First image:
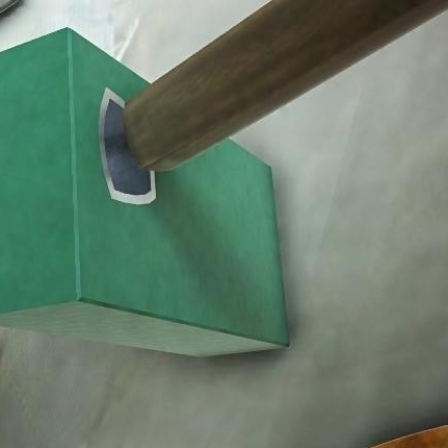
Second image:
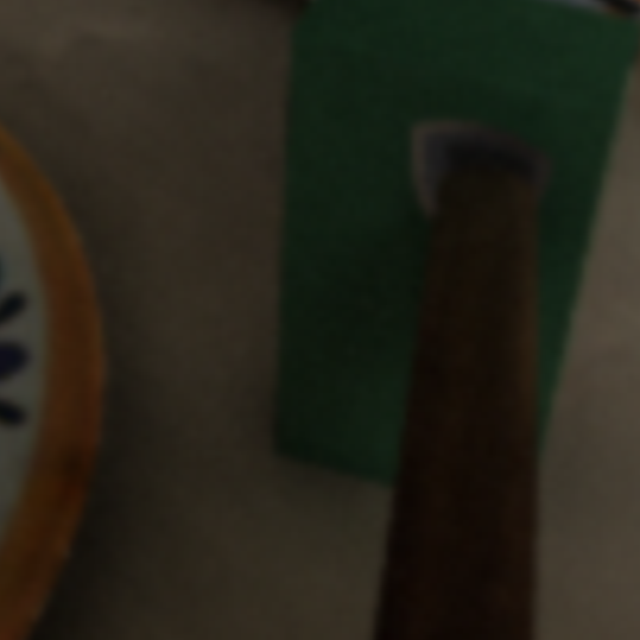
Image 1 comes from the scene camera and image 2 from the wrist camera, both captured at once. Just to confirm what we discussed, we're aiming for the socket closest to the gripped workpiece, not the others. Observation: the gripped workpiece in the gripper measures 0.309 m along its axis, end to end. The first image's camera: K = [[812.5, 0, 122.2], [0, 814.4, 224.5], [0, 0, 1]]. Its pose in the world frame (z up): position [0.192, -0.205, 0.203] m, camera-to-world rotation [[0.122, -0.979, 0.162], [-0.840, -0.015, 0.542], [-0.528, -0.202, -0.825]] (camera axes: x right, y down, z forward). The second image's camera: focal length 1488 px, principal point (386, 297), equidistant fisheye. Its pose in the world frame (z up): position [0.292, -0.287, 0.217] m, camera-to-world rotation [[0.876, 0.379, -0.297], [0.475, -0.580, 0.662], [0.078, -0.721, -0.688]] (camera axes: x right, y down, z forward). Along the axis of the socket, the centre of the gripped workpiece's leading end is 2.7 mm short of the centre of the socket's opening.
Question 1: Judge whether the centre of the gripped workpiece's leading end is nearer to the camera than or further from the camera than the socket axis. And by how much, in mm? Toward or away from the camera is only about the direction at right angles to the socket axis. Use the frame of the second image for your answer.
2 mm further
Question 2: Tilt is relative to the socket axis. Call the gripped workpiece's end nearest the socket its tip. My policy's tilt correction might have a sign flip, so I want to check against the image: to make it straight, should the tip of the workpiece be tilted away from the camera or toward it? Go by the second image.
The tip should be tilted toward the camera.
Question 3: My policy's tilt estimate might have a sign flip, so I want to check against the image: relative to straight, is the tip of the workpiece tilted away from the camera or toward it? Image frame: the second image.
The tip is tilted away from the camera.
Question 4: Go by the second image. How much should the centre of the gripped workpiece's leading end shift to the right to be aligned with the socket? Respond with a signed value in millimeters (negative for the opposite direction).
-2
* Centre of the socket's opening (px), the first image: (127, 151)
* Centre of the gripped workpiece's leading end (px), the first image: (145, 141)
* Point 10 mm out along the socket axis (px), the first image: (174, 139)
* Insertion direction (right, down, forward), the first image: [-0.85, 0.18, 0.50]
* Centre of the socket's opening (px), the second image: (477, 177)
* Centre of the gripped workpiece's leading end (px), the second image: (484, 203)
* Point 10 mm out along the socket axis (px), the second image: (461, 217)
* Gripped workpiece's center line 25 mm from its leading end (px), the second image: (477, 290)
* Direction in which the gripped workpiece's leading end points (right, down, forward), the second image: [0.09, -0.53, 0.84]
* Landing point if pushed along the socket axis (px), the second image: (488, 192)
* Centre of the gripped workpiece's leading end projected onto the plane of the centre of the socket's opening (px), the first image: (133, 144)
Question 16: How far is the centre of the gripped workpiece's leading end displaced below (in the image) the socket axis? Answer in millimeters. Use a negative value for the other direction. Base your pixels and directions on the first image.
-1
